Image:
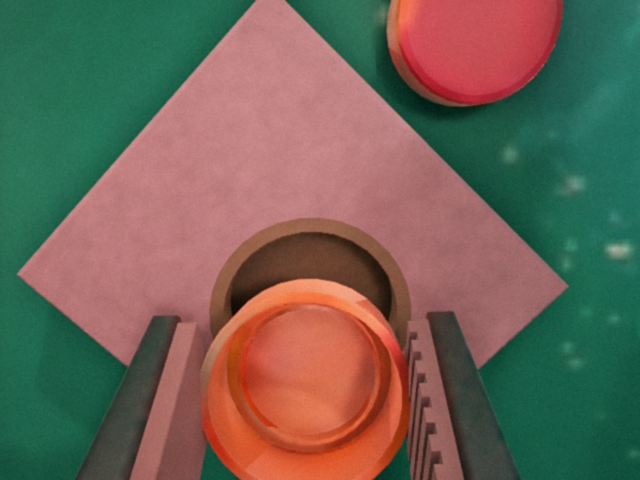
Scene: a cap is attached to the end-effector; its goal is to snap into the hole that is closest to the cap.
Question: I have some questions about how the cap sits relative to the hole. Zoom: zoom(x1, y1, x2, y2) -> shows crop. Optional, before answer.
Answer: zoom(80, 90, 470, 480)
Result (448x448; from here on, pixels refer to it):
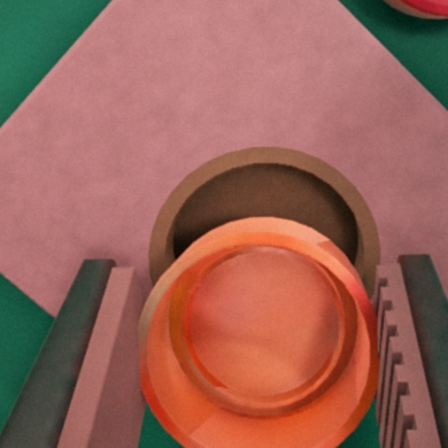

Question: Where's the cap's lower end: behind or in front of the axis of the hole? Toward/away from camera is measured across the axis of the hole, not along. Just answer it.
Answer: Behind

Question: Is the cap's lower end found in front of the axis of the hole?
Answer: No

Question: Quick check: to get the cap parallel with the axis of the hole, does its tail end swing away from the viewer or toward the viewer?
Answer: Away

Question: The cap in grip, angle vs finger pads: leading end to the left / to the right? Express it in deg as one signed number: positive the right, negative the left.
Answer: -1.0
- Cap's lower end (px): x=263, y=320
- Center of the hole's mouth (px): x=264, y=260
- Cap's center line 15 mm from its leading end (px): x=261, y=352
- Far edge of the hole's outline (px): x=259, y=352
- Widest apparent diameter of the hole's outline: 200 px
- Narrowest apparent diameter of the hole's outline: 189 px
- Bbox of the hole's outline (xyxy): [165, 163, 364, 352]
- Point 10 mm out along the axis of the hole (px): x=263, y=282
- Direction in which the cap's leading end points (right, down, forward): [0.00, -0.06, 1.00]
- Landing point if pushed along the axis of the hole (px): x=264, y=291
